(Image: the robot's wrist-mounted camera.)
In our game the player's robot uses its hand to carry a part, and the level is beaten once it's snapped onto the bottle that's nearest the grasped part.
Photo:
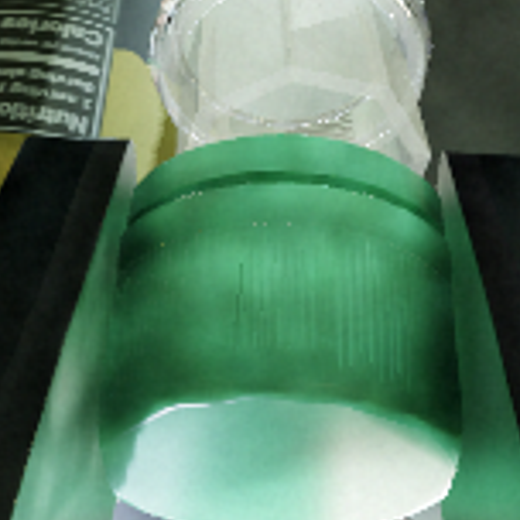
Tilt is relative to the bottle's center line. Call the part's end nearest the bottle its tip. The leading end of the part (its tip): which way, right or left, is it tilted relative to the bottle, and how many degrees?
Right, 5°
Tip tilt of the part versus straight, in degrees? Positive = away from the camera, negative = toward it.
-13°
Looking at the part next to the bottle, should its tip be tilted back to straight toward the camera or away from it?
Its tip should be tilted back away from the camera.
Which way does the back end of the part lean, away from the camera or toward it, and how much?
Away from the camera, 13 degrees.
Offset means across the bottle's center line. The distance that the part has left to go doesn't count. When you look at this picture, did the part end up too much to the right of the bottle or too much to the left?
left
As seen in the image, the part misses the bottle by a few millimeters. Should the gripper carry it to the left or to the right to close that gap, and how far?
To the right, 1.7 mm
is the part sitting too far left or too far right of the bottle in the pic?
too far left
